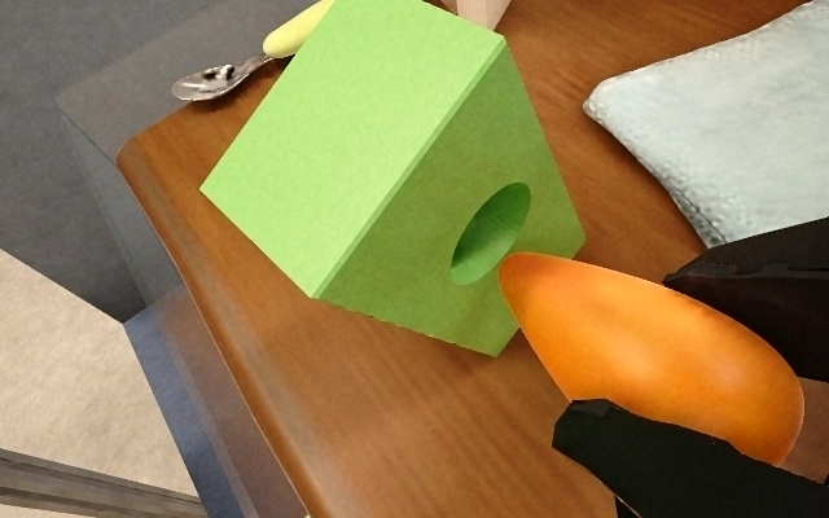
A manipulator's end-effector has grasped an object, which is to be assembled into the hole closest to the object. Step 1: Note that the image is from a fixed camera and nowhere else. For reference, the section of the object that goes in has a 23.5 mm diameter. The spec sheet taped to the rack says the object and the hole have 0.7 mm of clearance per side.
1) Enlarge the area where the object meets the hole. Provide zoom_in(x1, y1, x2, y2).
zoom_in(360, 58, 820, 518)
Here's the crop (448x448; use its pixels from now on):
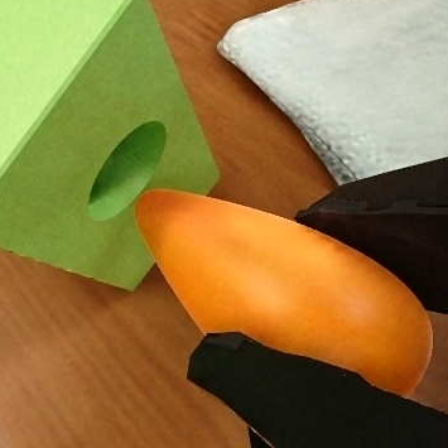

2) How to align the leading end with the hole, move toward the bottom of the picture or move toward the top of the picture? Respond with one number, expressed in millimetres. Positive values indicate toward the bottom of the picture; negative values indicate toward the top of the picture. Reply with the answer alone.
-3

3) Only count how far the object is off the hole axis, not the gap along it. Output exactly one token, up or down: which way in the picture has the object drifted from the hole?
down

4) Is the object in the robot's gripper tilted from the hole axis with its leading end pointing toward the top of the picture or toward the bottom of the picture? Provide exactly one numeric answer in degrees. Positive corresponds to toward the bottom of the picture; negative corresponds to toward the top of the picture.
-1

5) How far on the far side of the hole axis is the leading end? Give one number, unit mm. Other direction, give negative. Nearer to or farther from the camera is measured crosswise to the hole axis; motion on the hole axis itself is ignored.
7

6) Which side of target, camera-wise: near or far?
Far.

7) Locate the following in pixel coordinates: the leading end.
(138, 198)

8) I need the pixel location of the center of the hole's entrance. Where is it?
(128, 172)

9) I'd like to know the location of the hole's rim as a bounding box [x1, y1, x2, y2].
[88, 120, 166, 220]

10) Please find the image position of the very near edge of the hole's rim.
(108, 157)

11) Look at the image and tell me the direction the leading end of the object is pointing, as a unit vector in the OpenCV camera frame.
[-0.69, -0.56, 0.47]

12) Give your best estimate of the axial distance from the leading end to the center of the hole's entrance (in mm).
3 mm

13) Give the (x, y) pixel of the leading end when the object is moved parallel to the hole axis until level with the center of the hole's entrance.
(129, 192)

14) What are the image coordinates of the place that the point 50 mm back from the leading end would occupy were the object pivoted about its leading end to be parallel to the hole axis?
(357, 353)
